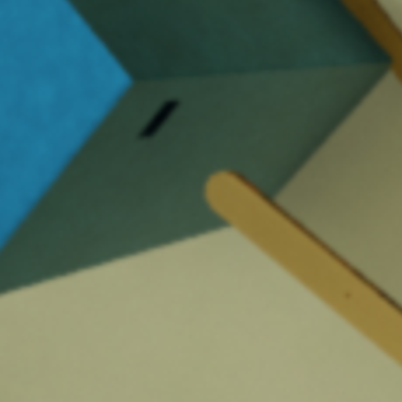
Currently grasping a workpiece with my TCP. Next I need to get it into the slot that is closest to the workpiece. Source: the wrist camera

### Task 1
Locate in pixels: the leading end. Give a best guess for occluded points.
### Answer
(211, 179)
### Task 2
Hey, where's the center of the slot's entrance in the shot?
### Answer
(159, 119)
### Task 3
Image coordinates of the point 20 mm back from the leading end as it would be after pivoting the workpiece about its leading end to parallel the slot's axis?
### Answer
(306, 295)
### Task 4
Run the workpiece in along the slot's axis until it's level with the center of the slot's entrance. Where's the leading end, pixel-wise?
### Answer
(153, 107)
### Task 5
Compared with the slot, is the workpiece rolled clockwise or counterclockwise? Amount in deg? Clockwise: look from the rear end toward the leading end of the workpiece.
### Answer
Hard to tell from this view: probably between 21 deg clockwise and 16 deg counterclockwise. I'd look again from closer, or from another side.
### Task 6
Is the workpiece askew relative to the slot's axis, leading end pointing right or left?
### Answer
left
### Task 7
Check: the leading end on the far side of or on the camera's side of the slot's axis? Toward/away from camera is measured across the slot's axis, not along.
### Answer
camera's side
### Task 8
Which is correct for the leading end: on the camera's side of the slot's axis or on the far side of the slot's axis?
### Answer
camera's side
